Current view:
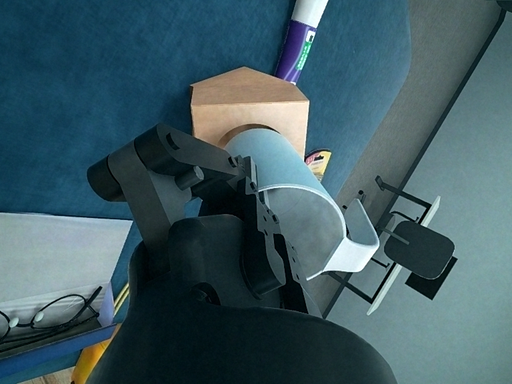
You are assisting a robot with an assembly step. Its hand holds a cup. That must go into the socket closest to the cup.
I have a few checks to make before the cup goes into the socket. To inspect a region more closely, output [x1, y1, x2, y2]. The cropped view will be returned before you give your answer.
[200, 50, 370, 220]
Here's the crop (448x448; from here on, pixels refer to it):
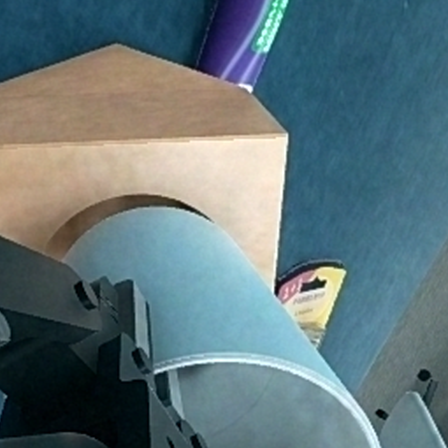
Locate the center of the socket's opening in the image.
(136, 293)
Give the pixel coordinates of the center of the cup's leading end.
(151, 299)
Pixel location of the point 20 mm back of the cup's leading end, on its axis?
(159, 329)
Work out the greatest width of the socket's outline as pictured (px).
208
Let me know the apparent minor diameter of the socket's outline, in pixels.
184
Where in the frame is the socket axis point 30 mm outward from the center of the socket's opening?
(147, 337)
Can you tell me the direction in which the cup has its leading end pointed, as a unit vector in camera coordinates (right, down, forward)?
[-0.12, -0.53, 0.84]
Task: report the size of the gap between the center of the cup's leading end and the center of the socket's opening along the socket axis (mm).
13.5
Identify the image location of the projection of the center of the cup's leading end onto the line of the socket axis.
(141, 312)
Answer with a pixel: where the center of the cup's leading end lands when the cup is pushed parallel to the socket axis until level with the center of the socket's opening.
(146, 281)
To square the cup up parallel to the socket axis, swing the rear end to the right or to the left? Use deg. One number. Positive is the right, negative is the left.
0
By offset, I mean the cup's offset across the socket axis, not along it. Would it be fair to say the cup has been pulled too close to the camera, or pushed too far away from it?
pulled
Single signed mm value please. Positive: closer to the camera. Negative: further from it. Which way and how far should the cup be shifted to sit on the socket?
-3.5
